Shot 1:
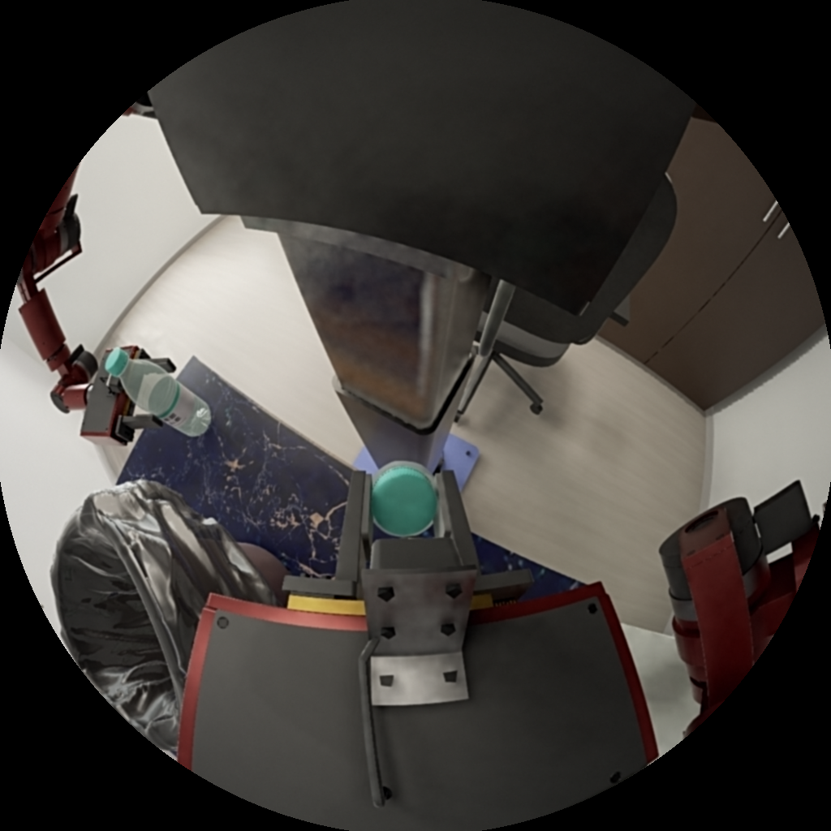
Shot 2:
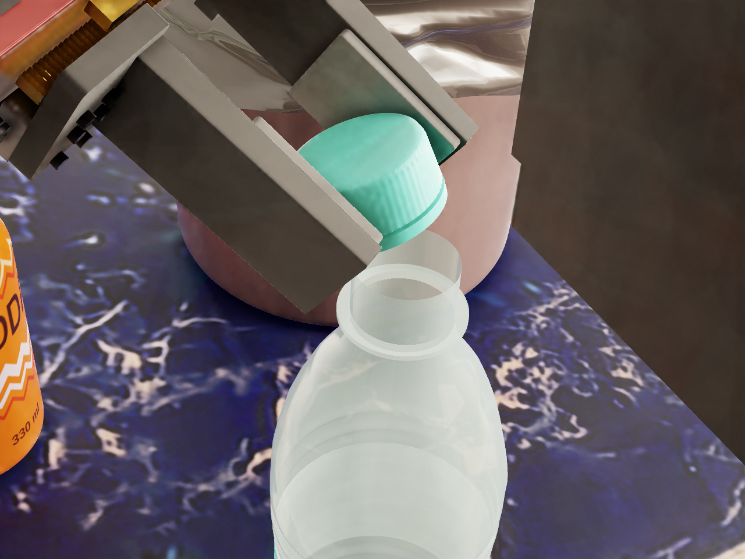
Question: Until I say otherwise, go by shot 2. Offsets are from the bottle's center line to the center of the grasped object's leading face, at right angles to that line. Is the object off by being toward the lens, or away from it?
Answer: Away from the lens, 1 mm.

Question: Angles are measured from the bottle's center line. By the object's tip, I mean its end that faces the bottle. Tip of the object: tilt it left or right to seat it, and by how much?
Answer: Left by 21.2°

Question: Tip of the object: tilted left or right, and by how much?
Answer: Right by 21.2°

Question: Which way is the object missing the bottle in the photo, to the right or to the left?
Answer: It's missing it to the left.

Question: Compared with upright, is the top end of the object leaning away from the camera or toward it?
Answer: away

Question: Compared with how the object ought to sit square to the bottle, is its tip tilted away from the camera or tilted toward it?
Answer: Toward it

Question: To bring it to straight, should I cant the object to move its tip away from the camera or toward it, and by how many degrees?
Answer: Tip away from the camera, 6.1°
